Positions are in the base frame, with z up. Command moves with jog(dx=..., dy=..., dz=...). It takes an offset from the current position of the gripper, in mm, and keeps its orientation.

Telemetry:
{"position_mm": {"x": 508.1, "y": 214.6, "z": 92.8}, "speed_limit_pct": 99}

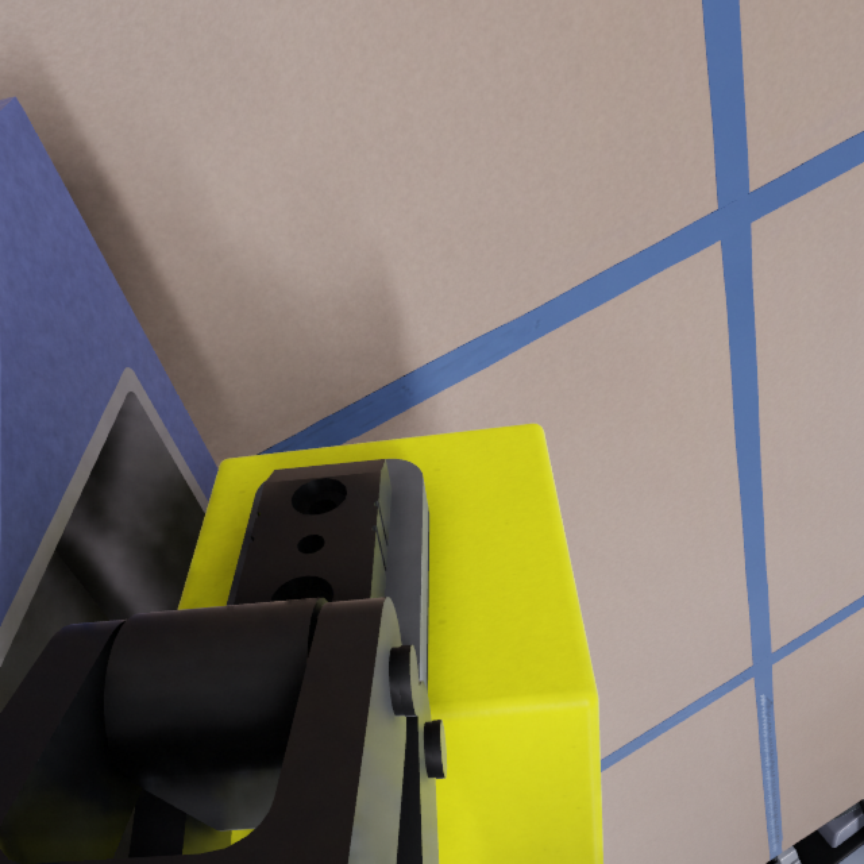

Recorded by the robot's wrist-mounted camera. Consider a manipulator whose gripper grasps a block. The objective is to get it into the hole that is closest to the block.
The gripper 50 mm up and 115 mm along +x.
jog(dx=115.0, dy=0.0, dz=50.0)
